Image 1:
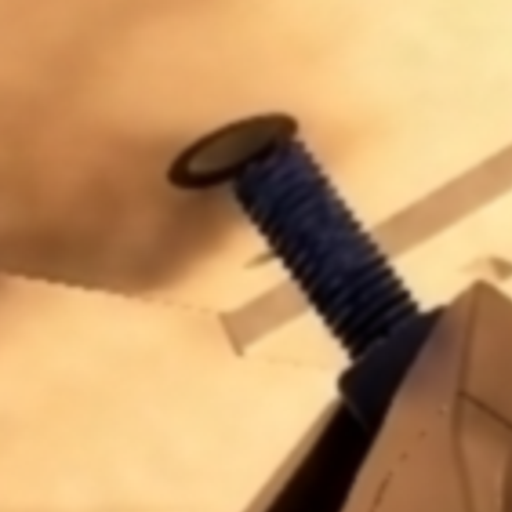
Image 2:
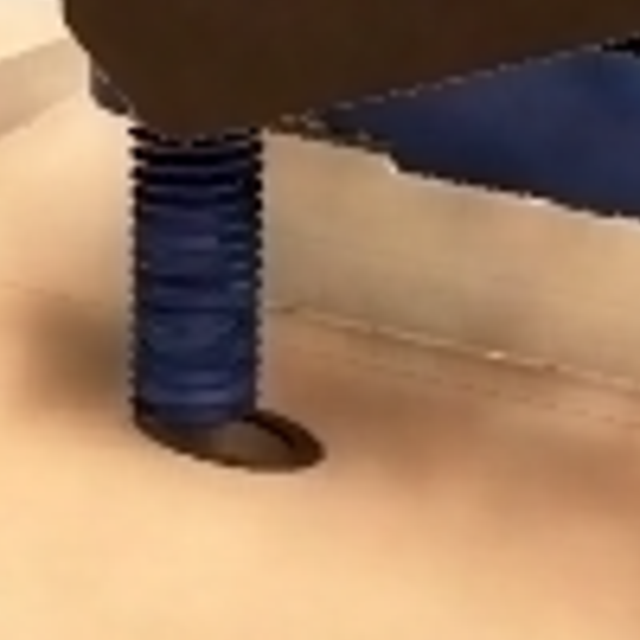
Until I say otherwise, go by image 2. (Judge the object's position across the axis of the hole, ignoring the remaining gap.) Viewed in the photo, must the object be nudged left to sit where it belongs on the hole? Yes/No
No

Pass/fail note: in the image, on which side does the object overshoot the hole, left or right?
Left

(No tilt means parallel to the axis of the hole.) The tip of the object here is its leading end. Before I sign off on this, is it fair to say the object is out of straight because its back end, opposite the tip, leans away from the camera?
No

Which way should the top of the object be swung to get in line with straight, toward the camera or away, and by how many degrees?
Away from the camera, 6.8°

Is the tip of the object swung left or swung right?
It's swung right.

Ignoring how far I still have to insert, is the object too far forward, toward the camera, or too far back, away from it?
It's too far forward.

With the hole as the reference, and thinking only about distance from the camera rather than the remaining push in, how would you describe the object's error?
Closer to the camera than the target
